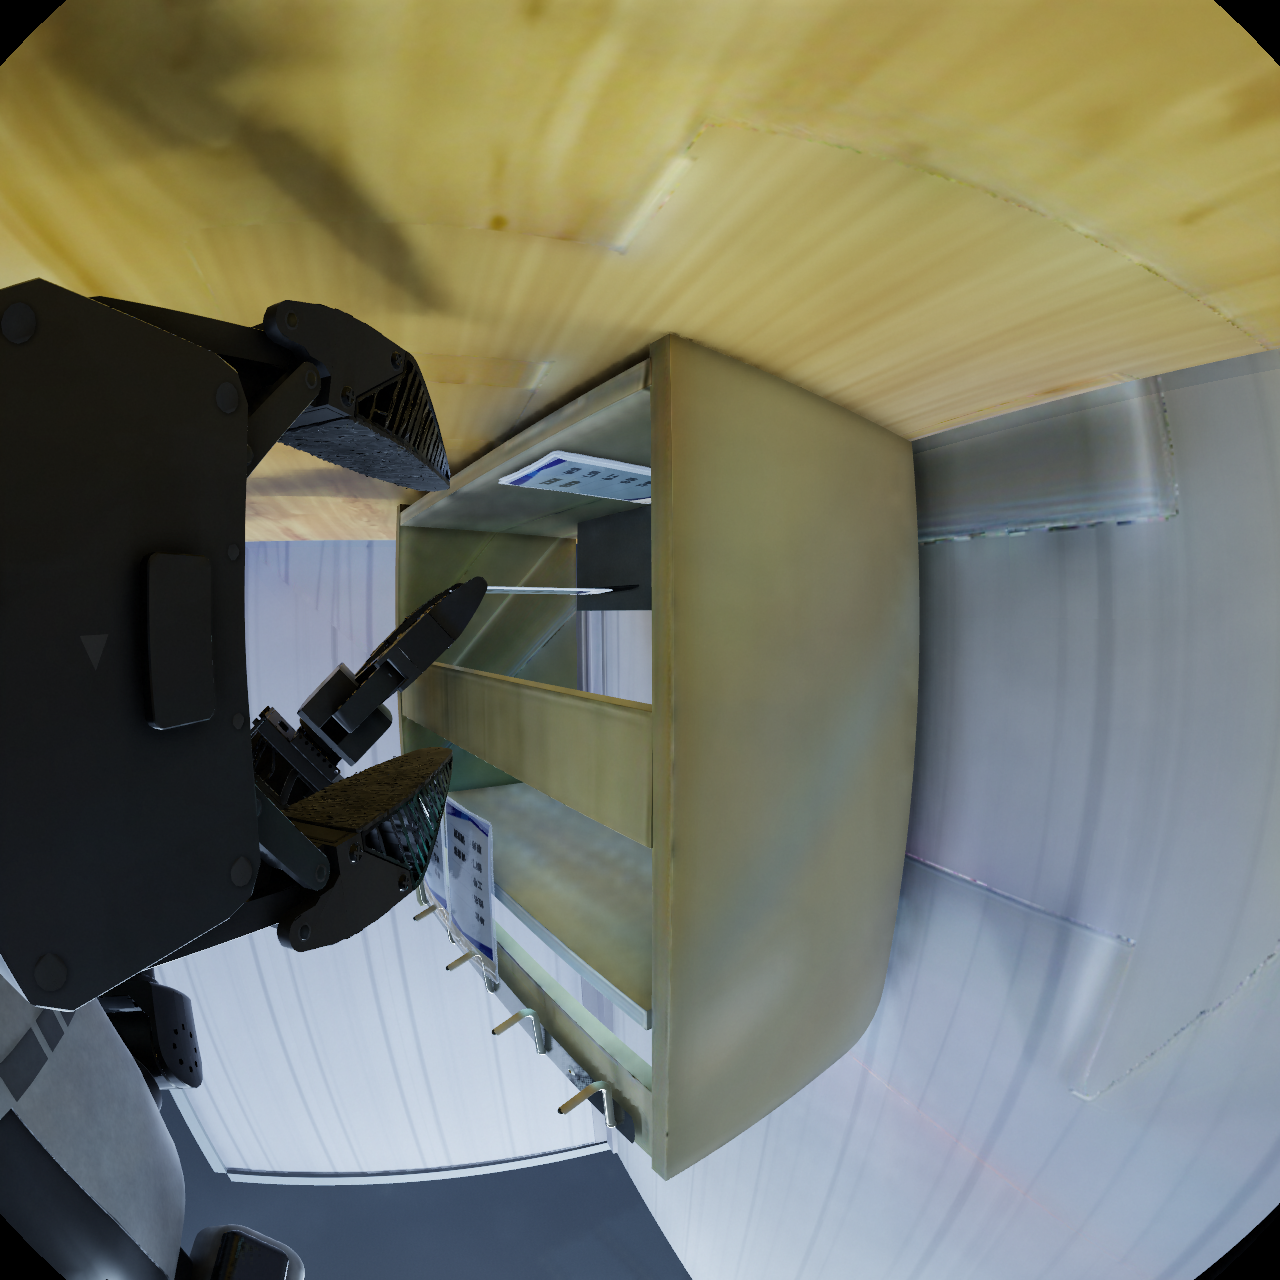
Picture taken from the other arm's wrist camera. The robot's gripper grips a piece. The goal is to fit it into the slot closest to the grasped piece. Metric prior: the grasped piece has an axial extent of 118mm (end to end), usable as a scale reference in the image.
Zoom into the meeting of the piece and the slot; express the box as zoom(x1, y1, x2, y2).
zoom(490, 470, 710, 690)
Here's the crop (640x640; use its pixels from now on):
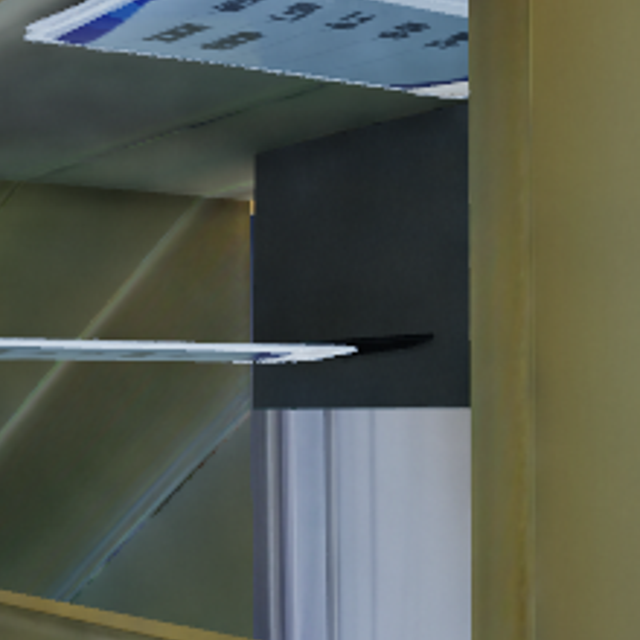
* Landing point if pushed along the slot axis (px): [323, 356]
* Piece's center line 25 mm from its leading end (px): [226, 354]
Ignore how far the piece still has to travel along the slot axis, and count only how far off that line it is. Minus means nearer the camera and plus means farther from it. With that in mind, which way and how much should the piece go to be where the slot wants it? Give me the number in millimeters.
-15.8 mm
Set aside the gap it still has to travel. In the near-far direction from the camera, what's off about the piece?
It's too far from the camera.
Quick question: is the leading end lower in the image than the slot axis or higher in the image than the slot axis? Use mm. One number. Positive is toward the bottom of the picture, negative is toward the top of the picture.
2.9
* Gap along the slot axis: 5.7 mm
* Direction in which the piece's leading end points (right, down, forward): [0.89, -0.01, 0.46]
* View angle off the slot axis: 56.0°
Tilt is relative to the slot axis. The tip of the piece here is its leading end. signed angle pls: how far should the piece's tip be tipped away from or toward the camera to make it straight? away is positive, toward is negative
+9.4°
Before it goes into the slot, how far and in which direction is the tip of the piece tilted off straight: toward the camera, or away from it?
9.4° toward the camera
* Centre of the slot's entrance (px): [354, 347]
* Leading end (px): [307, 356]
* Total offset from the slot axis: 16.1 mm
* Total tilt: 9.4°
